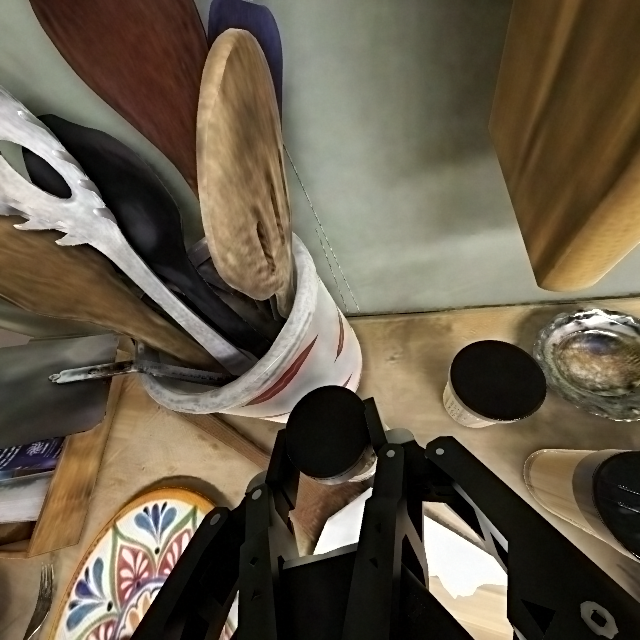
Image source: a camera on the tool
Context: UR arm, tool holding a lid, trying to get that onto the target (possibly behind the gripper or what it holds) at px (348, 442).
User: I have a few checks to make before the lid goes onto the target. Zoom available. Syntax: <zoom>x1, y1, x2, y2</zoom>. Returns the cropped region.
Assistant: <zoom>270, 340, 440, 510</zoom>
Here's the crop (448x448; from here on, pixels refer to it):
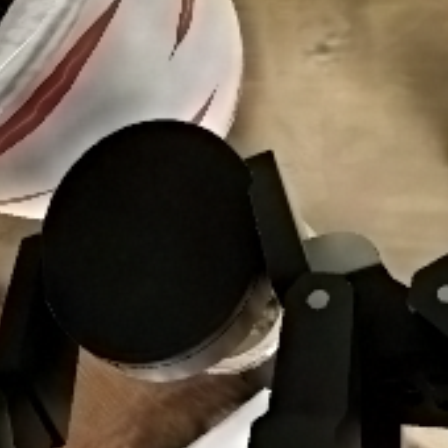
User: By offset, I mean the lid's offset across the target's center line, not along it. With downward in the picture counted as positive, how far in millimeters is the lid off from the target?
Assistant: -4.3 mm
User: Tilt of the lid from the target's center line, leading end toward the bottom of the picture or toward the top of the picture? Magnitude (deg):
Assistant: down, 17°
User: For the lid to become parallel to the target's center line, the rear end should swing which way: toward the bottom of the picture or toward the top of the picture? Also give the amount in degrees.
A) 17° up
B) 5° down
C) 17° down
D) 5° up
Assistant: C
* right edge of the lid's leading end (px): (278, 245)
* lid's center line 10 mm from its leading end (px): (149, 231)
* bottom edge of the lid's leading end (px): (154, 381)
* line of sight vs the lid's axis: 28°
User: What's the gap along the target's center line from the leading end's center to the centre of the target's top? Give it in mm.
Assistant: Unclear when looking along the axis: roughly 26 to 47 mm. A side view would settle it.
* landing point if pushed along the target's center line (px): (204, 252)
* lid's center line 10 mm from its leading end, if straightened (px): (150, 246)
